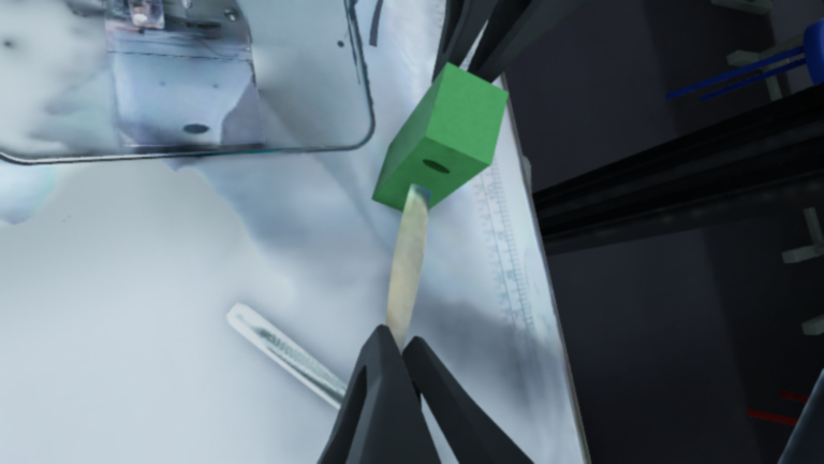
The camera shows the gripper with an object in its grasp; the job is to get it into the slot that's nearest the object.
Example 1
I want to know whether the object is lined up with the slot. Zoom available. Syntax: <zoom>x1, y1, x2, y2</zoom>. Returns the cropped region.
<zoom>340, 150, 500, 310</zoom>
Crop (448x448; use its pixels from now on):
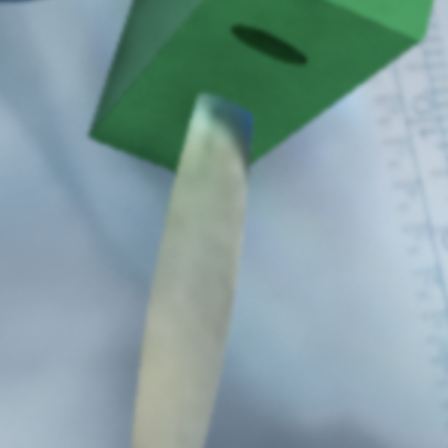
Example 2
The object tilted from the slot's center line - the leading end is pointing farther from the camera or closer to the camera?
farther
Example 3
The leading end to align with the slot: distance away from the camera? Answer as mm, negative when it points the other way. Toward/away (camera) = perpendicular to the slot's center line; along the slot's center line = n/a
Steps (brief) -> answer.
Leading end at (226, 107), slot at (269, 45)
Gap along the axis ≈ 10.1 mm
Pushed straight in, it lands at (242, 51)
Its miss has a component of 13.3 px farther from the camera
Scale that way ≈ 2.96 px/mm
Offset = 13.3 / 2.96 = 4.5 mm
Answer: -4.5
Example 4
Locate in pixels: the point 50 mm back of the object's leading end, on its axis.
(172, 406)
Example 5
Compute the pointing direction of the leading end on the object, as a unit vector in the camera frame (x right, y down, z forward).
[0.15, -0.85, 0.50]
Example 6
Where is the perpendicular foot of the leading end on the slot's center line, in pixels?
(252, 102)
